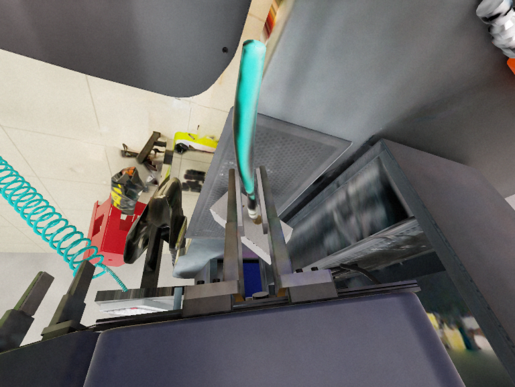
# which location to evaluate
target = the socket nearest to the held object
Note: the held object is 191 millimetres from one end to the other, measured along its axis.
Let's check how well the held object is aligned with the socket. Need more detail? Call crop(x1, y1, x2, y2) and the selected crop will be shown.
crop(210, 160, 310, 260)
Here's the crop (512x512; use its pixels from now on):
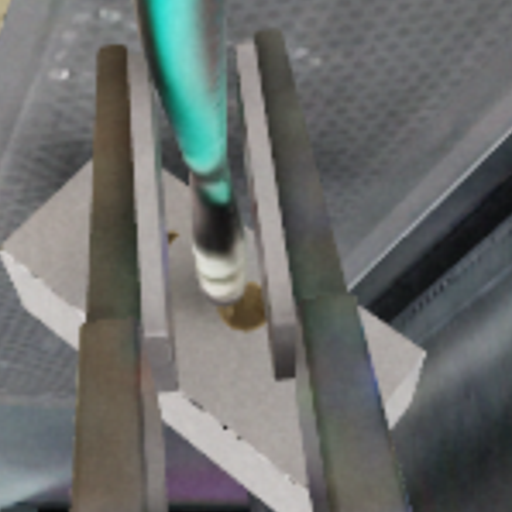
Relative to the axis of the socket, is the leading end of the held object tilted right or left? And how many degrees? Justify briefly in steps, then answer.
Leading end at (222, 285)
50 mm back along its center line: (220, 202)
If it were straight, that would be at (212, 171)
The difference has a component of 6.0 px right
At about 5.11 px/mm, that's 6.0 / 5.11 = 1.2 mm
Its back end leans asin(1.2 / 50) = 1° that way, so its leading end points left
=> 1 deg left
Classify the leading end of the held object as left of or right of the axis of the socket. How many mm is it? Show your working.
Leading end at (222, 285), socket at (245, 306)
Gap along the axis ≈ 7.5 mm
Pushed straight in, it lands at (224, 299)
Its miss has a component of 20.7 px left
Scale that way ≈ 4.11 px/mm
Offset = 20.7 / 4.11 = 5.0 mm
=> 5.0 mm left
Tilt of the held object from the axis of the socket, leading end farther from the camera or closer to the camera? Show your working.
If it were straight, the held object would be seen about 27° from end-on
It's seen about 19° from end-on
Its back end leans 27 - 19 = 8° closer to the camera, so its leading end points farther from the camera
=> farther
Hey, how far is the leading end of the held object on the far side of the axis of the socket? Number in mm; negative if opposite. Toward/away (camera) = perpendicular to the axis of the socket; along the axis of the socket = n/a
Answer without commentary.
2.2
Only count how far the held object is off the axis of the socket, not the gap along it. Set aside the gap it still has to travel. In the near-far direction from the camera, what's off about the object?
It's too far from the camera.
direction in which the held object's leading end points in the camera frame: [-0.01, 0.42, 0.91]
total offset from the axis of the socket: 5.5 mm
